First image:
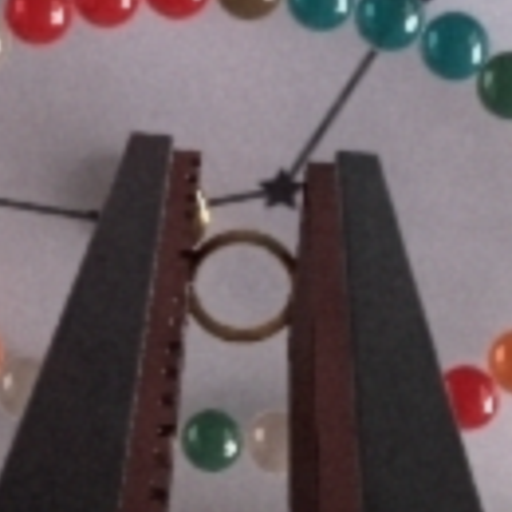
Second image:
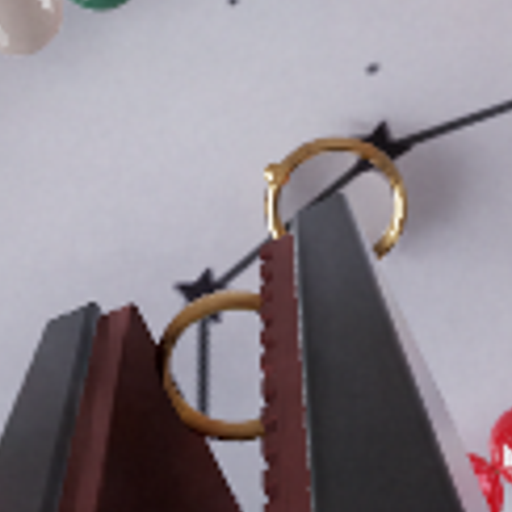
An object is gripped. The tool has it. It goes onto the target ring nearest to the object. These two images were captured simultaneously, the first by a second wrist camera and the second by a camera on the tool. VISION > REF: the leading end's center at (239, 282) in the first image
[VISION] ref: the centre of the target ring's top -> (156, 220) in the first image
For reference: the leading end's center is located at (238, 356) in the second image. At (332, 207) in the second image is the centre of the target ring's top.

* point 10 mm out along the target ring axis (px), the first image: (149, 261)
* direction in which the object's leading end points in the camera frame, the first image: [0.05, -0.30, 0.95]
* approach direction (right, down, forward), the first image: [0.06, -0.36, 0.93]
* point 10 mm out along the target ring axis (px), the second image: (338, 247)
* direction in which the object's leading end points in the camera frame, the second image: [-0.04, -0.30, 0.95]
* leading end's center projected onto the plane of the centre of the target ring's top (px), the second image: (239, 276)
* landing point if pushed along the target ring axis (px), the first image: (243, 209)
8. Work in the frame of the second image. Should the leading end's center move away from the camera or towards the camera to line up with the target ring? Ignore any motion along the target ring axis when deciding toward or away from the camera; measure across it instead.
towards
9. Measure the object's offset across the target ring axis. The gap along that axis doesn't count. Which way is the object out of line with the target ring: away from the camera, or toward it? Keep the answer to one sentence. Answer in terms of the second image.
It is out of line away from the camera.
